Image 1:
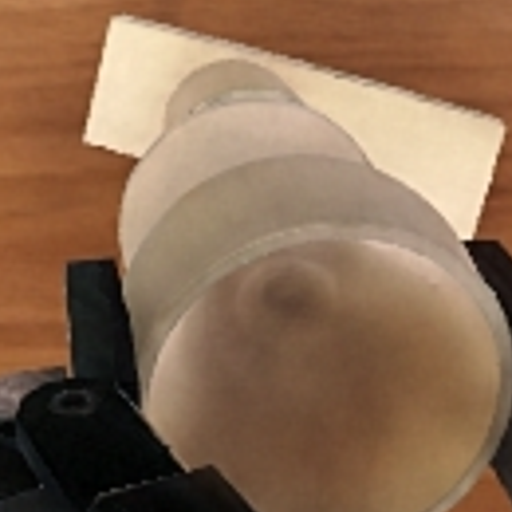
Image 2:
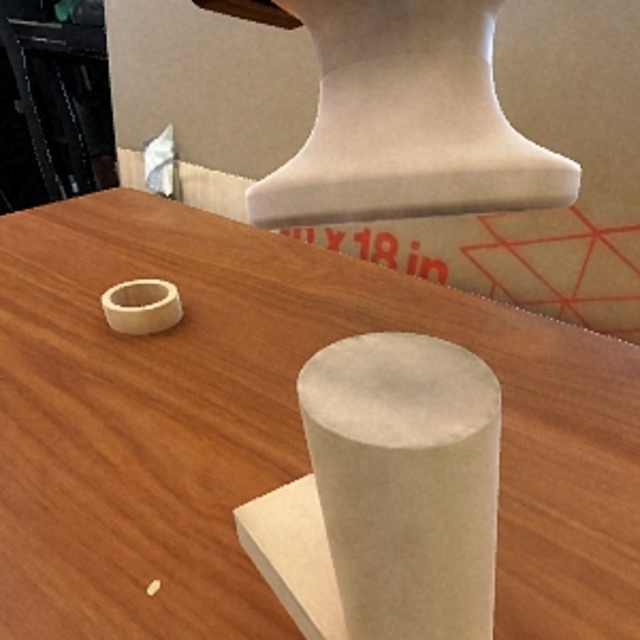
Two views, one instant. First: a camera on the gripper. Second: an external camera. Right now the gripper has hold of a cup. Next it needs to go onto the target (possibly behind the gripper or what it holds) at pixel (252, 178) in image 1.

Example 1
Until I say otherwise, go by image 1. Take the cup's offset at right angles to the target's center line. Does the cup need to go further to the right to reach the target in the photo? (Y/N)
N
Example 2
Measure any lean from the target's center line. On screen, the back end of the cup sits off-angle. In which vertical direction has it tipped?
Down
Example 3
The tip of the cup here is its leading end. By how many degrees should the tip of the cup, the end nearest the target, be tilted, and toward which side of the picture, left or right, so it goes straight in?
16° to the right
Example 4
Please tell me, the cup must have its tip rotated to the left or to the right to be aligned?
To the right.
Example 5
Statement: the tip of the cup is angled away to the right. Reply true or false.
false
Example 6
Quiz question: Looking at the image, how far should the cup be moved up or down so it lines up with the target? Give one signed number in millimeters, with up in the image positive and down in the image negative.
+3.2 mm
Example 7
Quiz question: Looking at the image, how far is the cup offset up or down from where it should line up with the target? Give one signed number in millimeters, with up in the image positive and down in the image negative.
-3.2 mm
